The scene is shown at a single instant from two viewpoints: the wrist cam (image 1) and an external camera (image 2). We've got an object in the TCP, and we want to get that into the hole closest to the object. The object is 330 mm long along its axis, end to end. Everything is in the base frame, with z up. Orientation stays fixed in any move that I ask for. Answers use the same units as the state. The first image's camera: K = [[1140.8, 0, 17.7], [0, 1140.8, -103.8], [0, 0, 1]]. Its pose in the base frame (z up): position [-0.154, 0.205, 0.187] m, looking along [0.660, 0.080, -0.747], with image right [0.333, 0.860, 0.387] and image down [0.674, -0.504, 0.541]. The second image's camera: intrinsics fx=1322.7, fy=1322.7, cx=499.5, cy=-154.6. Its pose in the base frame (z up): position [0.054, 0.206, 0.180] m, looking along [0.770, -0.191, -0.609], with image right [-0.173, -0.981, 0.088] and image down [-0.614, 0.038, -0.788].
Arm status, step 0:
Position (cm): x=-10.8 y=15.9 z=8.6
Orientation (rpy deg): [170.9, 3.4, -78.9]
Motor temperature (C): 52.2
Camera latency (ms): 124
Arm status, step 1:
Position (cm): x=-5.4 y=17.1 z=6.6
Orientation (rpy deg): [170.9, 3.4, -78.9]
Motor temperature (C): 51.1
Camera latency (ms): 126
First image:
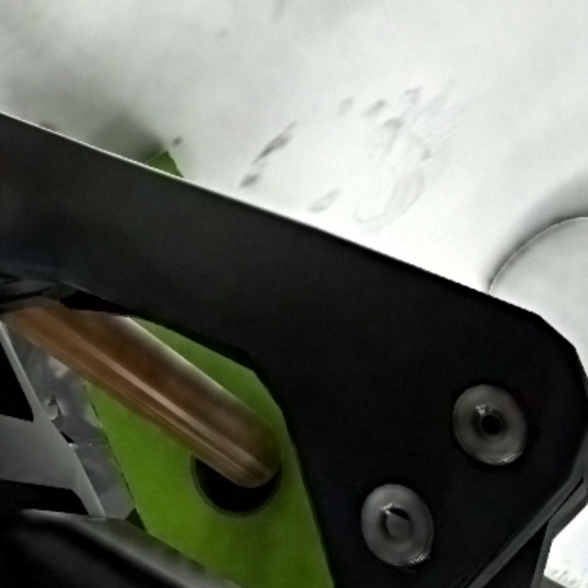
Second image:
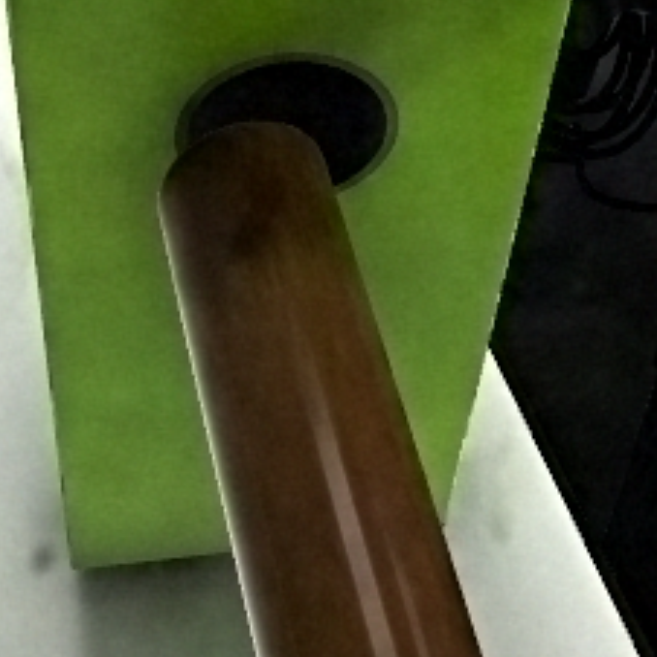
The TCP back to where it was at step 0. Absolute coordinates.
x=-10.8 y=15.9 z=8.6
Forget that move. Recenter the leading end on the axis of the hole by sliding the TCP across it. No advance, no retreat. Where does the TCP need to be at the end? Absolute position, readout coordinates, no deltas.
x=-5.4 y=16.6 z=6.5
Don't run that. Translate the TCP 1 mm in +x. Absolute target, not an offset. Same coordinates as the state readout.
x=-5.3 y=17.1 z=6.6
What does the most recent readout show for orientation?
[170.9, 3.4, -78.9]
